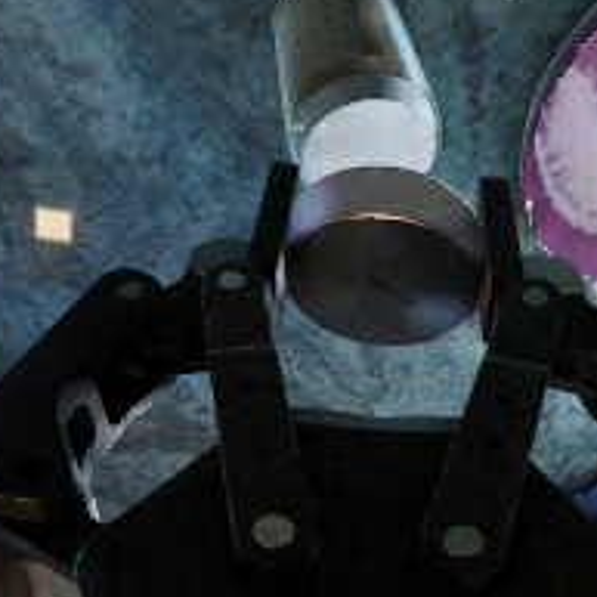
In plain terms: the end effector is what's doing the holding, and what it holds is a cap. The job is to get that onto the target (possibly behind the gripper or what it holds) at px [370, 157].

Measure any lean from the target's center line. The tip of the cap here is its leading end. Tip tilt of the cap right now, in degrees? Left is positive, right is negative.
-15°
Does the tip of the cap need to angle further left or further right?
Further left
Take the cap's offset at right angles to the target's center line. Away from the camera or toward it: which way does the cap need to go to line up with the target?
away
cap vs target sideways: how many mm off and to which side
1.8 mm, left
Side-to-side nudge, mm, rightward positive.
1.8 mm
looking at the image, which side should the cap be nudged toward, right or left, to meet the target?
right
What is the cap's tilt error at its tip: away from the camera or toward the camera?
The tip is off by 4° away from the camera.
